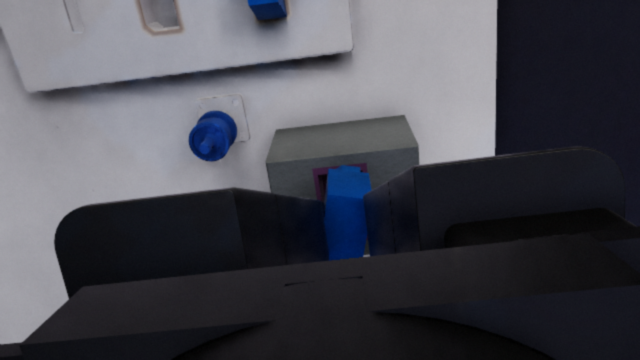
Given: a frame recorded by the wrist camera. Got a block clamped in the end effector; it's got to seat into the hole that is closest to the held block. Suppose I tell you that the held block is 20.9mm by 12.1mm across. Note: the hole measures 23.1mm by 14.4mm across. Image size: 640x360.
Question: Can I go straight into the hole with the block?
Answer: No. Twist the block 14° counterclockwise, as seen from its back end. Move the block 6.9 mm to the far side. Then guide it straight in.
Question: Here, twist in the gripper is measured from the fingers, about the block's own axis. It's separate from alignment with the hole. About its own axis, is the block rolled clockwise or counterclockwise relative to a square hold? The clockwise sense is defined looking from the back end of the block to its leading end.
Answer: Clockwise
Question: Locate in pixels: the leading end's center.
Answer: (343, 189)
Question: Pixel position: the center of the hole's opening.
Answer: (344, 205)
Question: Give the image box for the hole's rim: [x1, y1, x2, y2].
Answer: [317, 170, 369, 237]
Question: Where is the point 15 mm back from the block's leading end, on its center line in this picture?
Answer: (344, 212)
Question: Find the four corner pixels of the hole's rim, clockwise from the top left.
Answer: (317, 175), (362, 170), (369, 233), (326, 237)
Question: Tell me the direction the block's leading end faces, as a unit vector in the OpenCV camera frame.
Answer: [0.03, -0.41, 0.91]
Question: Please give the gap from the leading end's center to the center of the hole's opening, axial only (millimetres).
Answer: 2.9
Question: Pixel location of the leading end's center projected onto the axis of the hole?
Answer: (344, 209)
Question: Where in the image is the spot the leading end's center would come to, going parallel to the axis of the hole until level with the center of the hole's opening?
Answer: (343, 185)
